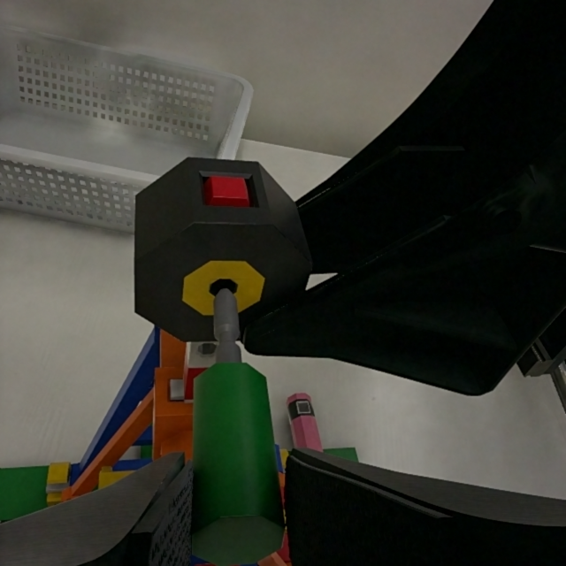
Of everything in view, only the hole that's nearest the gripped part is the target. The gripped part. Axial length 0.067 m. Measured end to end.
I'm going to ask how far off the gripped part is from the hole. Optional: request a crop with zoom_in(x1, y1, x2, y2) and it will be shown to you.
zoom_in(70, 210, 290, 430)
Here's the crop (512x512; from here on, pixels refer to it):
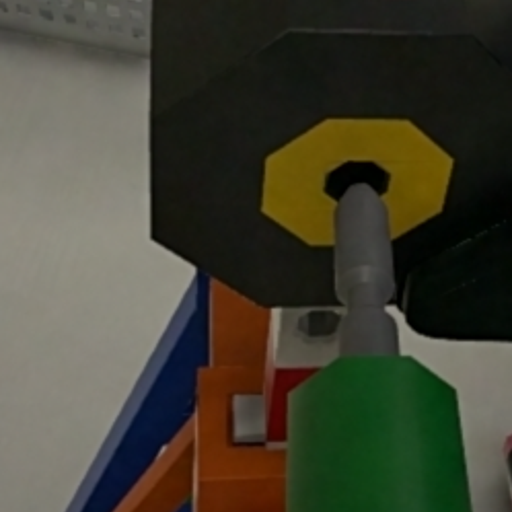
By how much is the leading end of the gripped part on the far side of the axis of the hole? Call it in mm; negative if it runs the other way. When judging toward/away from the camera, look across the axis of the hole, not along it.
-6.6
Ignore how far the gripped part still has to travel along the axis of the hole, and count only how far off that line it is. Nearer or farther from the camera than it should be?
nearer
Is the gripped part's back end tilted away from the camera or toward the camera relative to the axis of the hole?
Toward
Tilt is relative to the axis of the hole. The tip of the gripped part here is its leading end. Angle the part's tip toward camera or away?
toward
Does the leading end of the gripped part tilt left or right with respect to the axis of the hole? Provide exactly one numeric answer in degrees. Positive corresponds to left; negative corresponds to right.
-3
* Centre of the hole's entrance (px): (357, 184)
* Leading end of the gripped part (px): (359, 192)
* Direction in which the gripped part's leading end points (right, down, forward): [-0.12, -0.59, 0.80]
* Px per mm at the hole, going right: 8.4
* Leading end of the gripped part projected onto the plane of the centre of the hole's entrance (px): (353, 146)
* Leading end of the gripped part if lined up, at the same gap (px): (363, 230)
